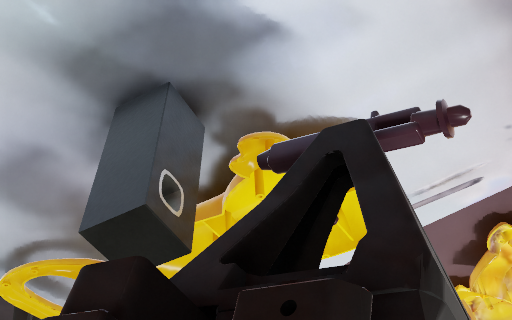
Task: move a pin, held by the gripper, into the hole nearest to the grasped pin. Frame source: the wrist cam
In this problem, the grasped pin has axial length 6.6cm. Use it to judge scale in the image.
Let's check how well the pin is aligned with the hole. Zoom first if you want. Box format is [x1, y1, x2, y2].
[140, 90, 360, 310]
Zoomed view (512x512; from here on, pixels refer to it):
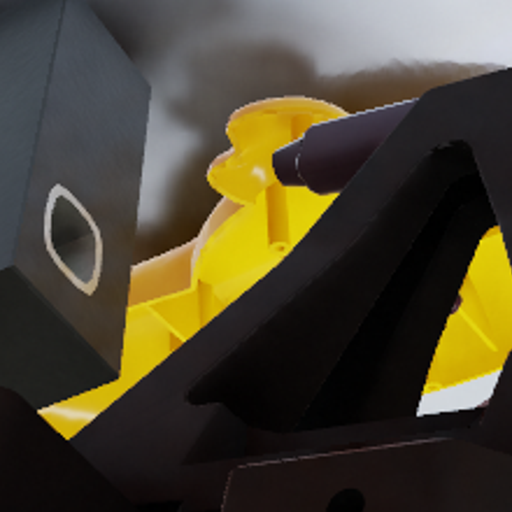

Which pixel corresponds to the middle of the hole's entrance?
x=73, y=239

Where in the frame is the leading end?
x=282, y=168

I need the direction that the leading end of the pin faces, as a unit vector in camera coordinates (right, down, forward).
[-0.85, 0.20, 0.49]

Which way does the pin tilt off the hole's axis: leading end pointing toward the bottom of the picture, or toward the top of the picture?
Up

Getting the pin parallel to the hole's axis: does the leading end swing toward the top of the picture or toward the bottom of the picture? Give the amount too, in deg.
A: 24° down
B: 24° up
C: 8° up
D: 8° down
D

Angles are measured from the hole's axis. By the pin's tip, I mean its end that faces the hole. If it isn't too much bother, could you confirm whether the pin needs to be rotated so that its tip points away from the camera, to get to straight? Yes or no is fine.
No

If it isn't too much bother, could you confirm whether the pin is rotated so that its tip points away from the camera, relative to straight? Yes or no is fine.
Yes

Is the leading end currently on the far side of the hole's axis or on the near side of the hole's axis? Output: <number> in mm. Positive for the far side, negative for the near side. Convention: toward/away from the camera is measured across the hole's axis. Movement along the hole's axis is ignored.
-3.7

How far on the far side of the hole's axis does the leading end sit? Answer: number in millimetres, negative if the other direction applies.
-3.7
